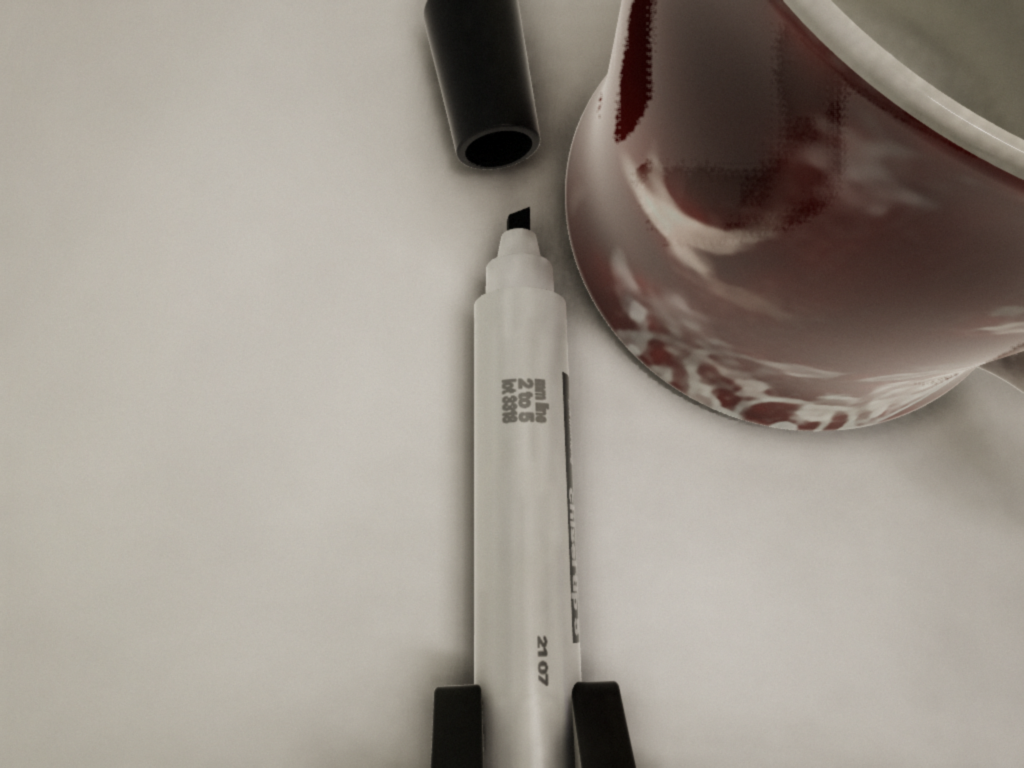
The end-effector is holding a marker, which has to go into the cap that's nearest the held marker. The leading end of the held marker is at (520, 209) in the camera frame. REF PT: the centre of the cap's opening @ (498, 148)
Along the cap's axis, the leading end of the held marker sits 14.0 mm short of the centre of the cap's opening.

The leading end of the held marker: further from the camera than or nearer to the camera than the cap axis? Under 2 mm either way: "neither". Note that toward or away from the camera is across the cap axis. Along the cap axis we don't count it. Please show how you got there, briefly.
Leading end at (520, 209), cap at (498, 148)
Gap along the axis ≈ 14.0 mm
Pushed straight in, it lands at (507, 143)
Its miss has a component of 3.6 px nearer to the camera
Scale that way ≈ 2.62 px/mm
Offset = 3.6 / 2.62 = 1.4 mm
Answer: neither

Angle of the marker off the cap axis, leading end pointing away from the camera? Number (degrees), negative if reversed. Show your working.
If it were straight, the marker would be seen about 66° from end-on
It's seen about 60° from end-on
Its rear end leans 66 - 60 = 6° nearer to the camera, so its leading end points further from the camera
Answer: 6

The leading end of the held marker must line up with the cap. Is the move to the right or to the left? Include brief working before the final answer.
Leading end at (520, 209), cap at (498, 148)
Gap along the axis ≈ 14.0 mm
Pushed straight in, it lands at (507, 143)
Its miss has a component of 10.4 px to the right
Scale that way ≈ 5.18 px/mm
Offset = 10.4 / 5.18 = 2.0 mm
Answer: left

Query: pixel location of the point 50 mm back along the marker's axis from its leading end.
(526, 472)

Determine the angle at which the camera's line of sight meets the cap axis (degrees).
61 deg

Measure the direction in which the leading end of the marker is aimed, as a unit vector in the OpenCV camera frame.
[-0.02, -0.96, 0.29]

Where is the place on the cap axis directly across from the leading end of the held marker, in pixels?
(510, 214)

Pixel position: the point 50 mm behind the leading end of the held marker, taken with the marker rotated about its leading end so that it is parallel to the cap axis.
(570, 471)
